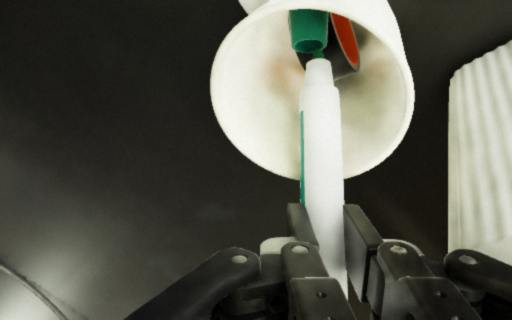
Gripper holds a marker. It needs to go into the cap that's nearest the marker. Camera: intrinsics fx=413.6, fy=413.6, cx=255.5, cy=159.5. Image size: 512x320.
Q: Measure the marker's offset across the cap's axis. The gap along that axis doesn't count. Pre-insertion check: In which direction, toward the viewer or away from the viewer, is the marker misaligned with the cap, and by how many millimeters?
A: Toward the viewer, 2.9 mm

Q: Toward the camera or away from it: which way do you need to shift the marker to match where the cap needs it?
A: Away

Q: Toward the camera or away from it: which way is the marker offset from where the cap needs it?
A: Toward

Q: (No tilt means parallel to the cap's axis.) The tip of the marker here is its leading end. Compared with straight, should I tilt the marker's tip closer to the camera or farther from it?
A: Closer to the camera.

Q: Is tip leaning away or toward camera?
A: away

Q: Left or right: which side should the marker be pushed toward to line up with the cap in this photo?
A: left

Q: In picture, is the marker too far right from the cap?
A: Yes

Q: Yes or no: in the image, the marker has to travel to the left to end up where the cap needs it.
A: Yes
